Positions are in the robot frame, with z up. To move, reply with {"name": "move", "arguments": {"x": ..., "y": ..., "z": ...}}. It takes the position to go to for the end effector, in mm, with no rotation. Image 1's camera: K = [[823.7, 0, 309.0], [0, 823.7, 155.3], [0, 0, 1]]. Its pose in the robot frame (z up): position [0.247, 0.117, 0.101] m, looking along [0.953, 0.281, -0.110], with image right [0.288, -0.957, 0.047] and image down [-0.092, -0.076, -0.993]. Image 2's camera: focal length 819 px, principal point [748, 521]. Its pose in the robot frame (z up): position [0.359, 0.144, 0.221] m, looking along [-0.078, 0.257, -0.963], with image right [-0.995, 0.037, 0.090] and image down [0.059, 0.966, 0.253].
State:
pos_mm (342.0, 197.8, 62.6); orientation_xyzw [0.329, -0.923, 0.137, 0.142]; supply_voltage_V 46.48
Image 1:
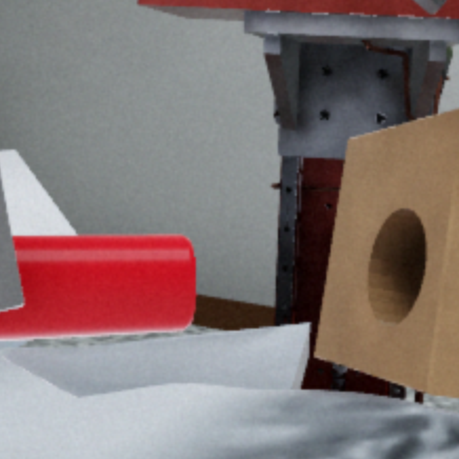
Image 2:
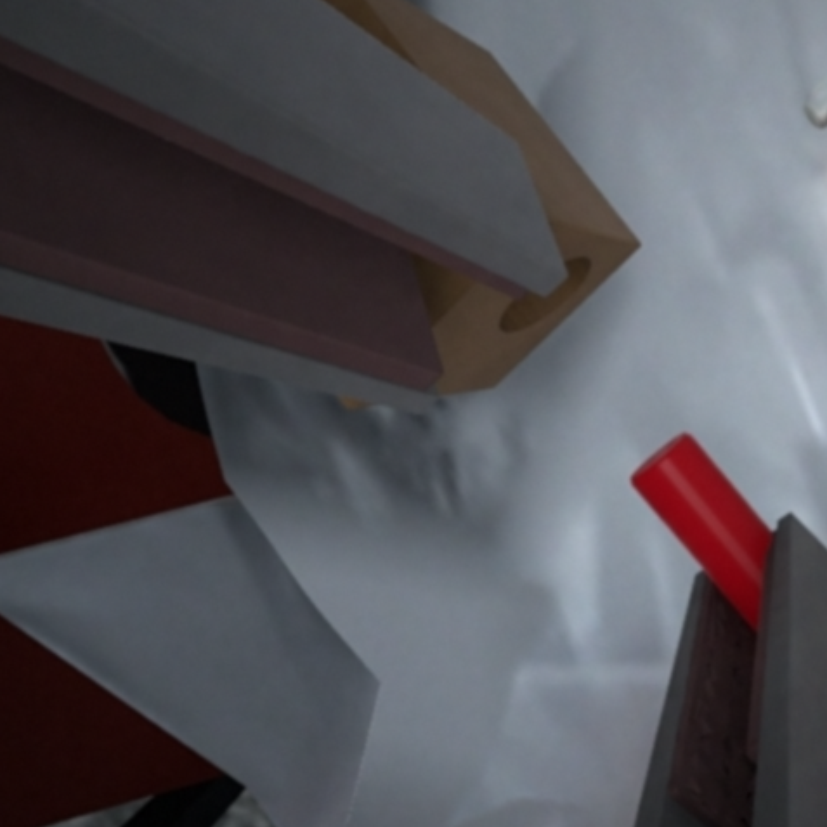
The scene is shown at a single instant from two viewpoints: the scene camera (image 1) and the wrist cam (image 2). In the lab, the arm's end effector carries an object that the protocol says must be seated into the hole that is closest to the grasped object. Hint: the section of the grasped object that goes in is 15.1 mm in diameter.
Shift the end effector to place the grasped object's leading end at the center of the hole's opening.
{"name": "move", "arguments": {"x": 359.6, "y": 168.0, "z": 64.7}}
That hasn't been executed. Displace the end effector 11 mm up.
{"name": "move", "arguments": {"x": 342.0, "y": 197.8, "z": 73.6}}
